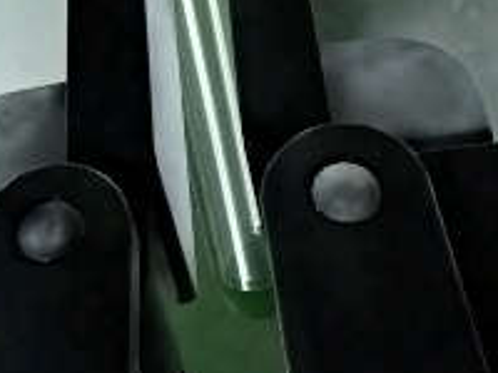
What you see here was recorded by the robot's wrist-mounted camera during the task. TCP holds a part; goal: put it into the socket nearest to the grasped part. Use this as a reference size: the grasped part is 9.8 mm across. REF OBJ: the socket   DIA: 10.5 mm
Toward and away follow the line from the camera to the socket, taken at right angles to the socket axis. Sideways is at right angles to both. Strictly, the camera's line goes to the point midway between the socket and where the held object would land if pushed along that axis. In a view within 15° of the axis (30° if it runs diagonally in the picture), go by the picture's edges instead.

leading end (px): (252, 258)
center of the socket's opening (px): (264, 276)
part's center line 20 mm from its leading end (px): (223, 115)
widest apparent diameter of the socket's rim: 92 px
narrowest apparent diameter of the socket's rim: 76 px
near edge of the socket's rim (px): (286, 309)
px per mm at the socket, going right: 8.8
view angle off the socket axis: 40°
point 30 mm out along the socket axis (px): (154, 107)
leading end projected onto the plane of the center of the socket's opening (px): (261, 273)
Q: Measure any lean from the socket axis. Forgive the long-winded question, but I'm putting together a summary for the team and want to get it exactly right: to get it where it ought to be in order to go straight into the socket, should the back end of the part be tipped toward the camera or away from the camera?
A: Toward
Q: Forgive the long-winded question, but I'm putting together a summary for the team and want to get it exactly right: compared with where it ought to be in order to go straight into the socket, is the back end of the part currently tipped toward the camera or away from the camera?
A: Away
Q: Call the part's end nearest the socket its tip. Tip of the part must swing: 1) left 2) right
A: 2
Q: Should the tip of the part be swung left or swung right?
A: It should be swung right.
